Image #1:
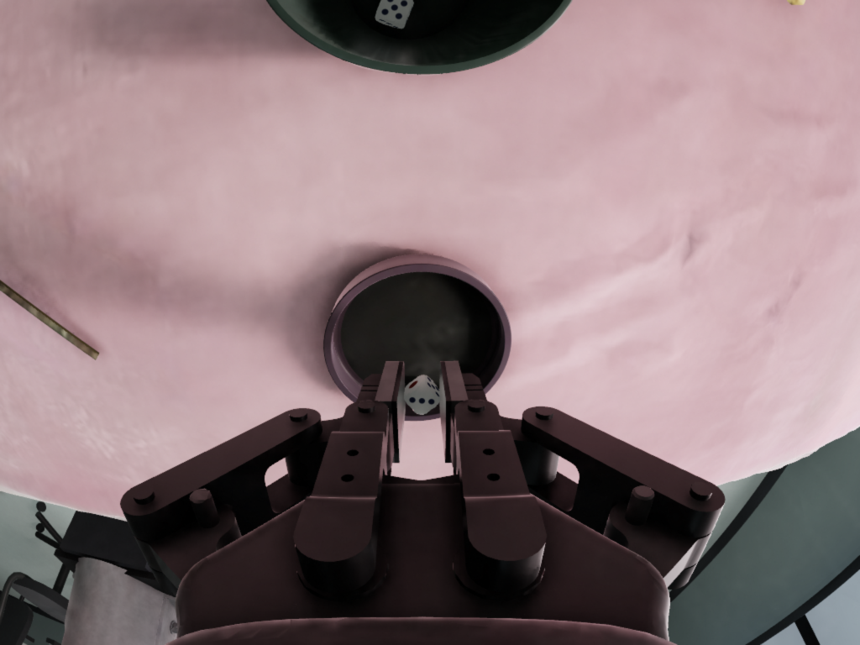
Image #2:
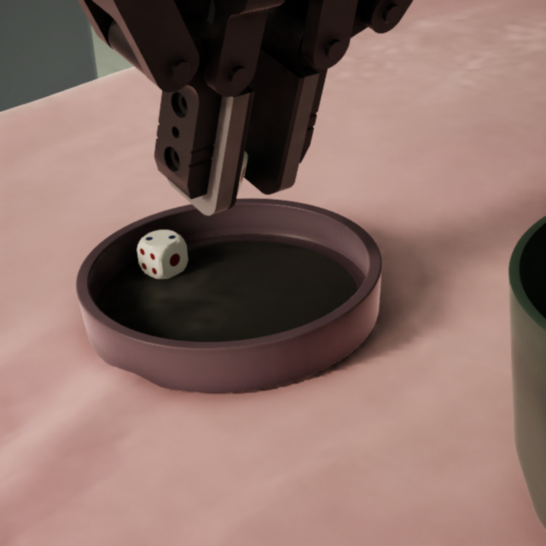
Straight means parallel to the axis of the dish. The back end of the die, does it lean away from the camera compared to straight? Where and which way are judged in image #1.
No
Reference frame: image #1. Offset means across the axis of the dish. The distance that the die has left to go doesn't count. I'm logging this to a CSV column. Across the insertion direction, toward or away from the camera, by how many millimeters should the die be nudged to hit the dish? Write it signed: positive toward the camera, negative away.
0.8
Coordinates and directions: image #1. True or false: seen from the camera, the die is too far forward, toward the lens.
False
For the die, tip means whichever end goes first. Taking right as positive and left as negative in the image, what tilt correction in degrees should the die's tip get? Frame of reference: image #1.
-4°
